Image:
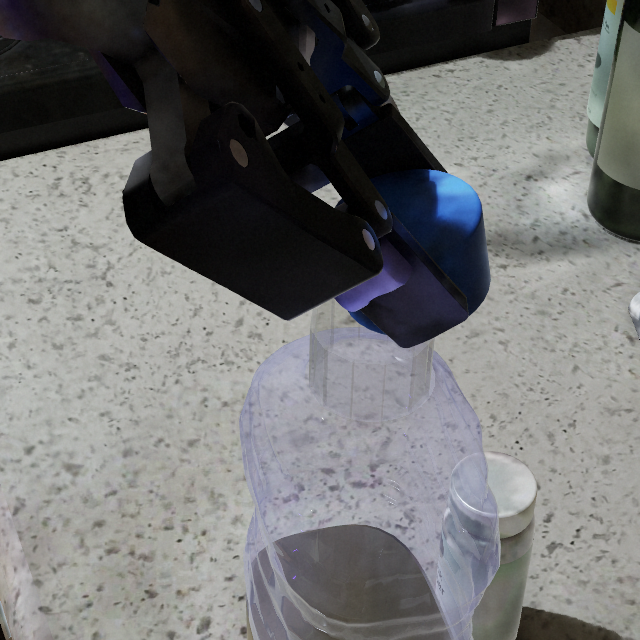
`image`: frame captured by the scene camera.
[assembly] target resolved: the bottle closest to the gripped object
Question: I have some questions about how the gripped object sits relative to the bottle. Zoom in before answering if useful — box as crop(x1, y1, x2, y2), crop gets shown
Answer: crop(260, 120, 590, 450)
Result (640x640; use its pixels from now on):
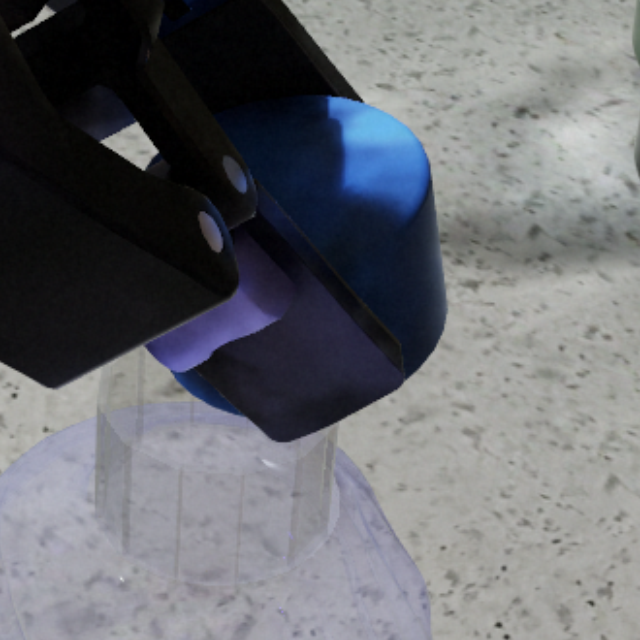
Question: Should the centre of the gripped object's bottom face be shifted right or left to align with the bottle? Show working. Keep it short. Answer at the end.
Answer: Lower end at (303, 326), bottle at (219, 392)
Gap along the axis ≈ 9.0 mm
Pushed straight on, it lands at (299, 373)
Its miss has a component of 78.5 px right
Scale that way ≈ 6.82 px/mm
Offset = 78.5 / 6.82 = 11.5 mm
=> left
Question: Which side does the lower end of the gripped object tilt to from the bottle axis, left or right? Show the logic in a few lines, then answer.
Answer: Lower end at (303, 326)
20 mm back along its center line: (284, 220)
If it were straight, that would be at (313, 214)
The difference has a component of 28.0 px left
At about 7.16 px/mm, that's 28.0 / 7.16 = 3.9 mm
Its top leans asin(3.9 / 20) = 11° that way, so its lower end points right
=> right
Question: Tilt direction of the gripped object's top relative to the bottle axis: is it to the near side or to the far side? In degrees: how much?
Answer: 3° to the near side
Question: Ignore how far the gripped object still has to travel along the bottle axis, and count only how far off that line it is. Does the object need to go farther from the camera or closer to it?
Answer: Closer to the camera, by 5.7 mm.
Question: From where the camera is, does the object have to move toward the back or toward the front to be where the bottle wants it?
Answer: front
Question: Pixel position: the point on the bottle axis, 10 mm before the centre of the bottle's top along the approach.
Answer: (222, 339)
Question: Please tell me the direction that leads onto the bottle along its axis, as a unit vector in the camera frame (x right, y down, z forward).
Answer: [-0.02, 0.76, 0.65]
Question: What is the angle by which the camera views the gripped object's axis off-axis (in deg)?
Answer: 49
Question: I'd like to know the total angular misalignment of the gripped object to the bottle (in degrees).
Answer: 12
